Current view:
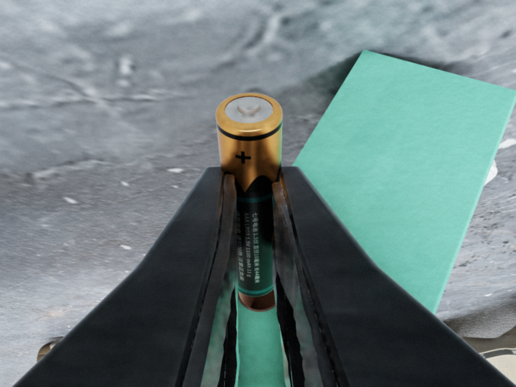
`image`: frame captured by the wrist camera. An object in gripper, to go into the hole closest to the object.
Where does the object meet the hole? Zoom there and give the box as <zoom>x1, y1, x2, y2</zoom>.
<zoom>160, 80, 420, 340</zoom>
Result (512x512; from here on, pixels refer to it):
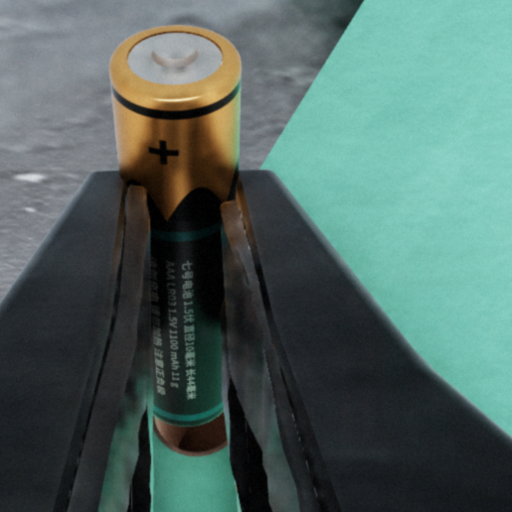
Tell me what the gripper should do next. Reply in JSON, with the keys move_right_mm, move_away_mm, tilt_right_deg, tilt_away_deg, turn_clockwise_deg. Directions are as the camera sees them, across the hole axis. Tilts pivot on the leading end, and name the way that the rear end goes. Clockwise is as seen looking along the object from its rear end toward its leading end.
{"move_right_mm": 0.4, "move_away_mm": 1.9, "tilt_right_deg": -11, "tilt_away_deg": -12, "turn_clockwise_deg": 0}
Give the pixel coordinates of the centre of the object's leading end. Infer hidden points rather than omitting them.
(187, 391)
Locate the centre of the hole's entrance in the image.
(197, 408)
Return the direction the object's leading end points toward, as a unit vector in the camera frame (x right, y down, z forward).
[0.02, 0.72, 0.69]
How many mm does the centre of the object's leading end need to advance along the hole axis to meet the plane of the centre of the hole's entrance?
11.1 mm
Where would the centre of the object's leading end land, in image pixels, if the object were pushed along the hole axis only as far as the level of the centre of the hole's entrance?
(199, 423)
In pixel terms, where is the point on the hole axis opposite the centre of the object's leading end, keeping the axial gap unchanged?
(185, 374)
